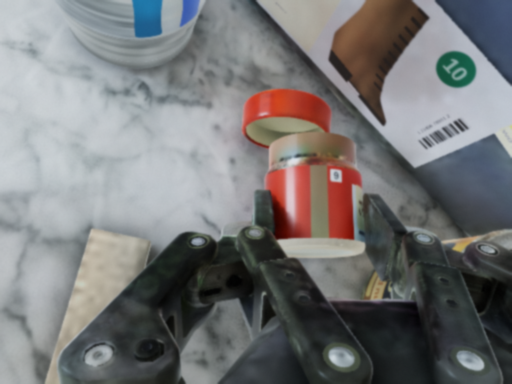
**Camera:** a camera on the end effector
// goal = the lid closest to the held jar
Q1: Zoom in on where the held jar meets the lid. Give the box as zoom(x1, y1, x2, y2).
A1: zoom(200, 30, 450, 280)
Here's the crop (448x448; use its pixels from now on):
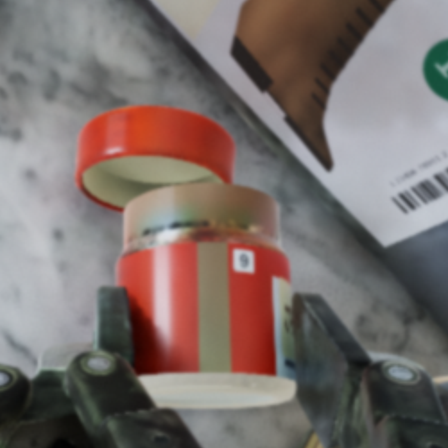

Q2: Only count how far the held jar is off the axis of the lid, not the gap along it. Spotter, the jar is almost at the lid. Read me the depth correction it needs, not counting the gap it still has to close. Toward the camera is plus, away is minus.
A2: -4.9 mm

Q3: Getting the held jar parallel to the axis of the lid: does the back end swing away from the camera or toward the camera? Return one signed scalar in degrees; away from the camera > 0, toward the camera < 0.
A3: -1

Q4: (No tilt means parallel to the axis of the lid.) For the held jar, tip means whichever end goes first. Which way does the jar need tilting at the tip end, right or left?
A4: Right

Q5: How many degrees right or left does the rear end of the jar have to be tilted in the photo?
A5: 4° left.

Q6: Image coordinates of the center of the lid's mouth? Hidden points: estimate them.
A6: (152, 189)

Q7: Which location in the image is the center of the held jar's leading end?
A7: (200, 213)

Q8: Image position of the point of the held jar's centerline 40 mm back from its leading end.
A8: (203, 364)

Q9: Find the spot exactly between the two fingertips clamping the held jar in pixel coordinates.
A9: (202, 319)

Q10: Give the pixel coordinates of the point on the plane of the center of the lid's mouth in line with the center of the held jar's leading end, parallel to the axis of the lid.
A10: (201, 184)

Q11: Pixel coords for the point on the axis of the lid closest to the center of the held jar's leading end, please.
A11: (150, 217)
